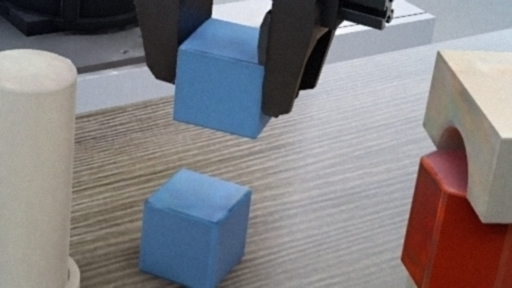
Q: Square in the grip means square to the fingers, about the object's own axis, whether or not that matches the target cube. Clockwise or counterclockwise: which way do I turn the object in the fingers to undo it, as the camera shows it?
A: clockwise

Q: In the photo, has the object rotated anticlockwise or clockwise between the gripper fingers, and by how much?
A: It has rotated 7° anticlockwise between the fingers.

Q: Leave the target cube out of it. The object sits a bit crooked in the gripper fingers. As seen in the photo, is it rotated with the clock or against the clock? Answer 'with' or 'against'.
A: against

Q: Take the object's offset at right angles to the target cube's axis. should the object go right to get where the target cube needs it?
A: no

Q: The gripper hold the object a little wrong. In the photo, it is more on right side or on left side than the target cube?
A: Right side

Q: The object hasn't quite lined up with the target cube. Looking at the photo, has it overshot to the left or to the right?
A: It has overshot to the right.

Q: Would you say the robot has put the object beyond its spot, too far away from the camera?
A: No

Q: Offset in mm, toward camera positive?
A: 3 mm

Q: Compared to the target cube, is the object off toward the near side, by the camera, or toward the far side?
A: Toward the near side, 3 mm.

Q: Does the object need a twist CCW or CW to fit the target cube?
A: It needs a 5° twist CW.
